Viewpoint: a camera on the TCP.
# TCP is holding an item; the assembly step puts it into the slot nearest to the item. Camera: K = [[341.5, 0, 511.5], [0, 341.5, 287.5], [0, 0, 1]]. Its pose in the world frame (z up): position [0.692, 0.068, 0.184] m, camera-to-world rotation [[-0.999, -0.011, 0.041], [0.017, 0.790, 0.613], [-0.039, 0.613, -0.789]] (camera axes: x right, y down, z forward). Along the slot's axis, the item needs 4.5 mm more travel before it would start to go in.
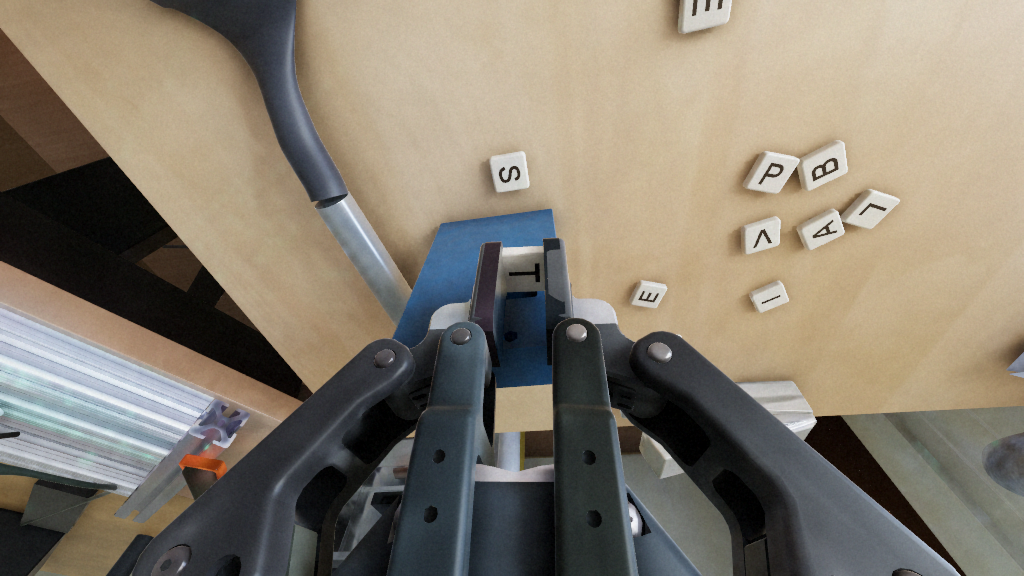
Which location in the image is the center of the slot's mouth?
(512, 294)

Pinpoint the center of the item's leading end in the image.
(525, 289)

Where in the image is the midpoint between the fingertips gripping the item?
(523, 260)

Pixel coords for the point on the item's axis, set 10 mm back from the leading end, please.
(524, 269)

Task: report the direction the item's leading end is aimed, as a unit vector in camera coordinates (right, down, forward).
[0.08, 0.73, 0.68]

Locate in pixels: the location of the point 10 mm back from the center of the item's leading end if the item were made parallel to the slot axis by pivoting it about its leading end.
(522, 268)

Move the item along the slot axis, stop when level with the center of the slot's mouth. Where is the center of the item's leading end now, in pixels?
(527, 297)

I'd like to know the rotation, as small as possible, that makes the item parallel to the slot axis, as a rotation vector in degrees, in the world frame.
[5, 1, 5]

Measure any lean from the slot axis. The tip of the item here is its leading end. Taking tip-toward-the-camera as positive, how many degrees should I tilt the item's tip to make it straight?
5.7 degrees

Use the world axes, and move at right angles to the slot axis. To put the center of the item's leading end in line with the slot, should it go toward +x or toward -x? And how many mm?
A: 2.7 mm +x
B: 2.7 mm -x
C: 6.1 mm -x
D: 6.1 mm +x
D

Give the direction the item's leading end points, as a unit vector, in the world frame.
[-0.06, 0.99, -0.09]

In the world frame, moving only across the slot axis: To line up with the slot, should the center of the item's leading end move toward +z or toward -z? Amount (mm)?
3.0 mm -z

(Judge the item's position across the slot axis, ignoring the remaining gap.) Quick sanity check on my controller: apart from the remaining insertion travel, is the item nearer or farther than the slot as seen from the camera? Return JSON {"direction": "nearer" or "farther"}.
{"direction": "nearer"}

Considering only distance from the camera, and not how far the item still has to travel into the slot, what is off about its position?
It is too close to the camera
